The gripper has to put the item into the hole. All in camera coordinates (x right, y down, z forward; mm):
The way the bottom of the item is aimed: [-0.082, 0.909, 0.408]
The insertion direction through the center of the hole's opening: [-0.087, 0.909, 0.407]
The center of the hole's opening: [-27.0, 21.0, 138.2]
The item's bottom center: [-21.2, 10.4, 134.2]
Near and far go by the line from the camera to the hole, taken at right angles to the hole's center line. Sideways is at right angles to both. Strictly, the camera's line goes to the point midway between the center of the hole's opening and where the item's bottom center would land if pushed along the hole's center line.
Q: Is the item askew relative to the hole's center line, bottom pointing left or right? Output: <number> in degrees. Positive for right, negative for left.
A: 0
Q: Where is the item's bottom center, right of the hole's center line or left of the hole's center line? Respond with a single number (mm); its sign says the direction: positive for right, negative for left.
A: 5
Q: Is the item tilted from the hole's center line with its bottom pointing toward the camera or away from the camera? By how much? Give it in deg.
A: 0°
